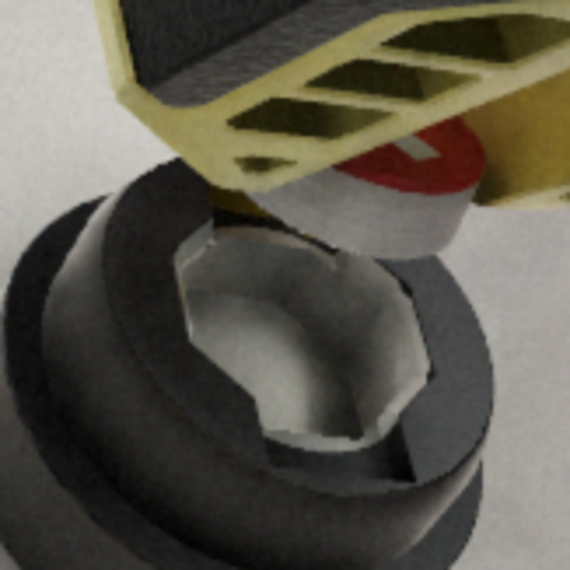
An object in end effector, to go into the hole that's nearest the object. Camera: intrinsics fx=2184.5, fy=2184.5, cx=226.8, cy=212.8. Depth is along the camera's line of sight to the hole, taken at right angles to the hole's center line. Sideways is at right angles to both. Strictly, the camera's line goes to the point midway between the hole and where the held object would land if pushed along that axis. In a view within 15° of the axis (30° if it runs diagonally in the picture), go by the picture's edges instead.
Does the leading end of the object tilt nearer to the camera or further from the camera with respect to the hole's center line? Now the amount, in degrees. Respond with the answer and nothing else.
12° nearer
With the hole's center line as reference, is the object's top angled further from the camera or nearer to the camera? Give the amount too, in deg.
12° further
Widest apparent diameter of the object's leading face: 245 px
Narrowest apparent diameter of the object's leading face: 106 px
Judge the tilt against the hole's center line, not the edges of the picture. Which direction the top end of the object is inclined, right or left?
It is inclined to the left.
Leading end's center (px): (339, 191)
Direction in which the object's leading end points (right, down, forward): [-0.33, 0.83, 0.46]
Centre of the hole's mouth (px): (309, 328)
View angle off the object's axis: 64°
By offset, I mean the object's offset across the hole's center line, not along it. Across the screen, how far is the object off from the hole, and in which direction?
5.0 mm to the left
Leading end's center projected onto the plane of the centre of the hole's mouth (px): (265, 298)
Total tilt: 16°
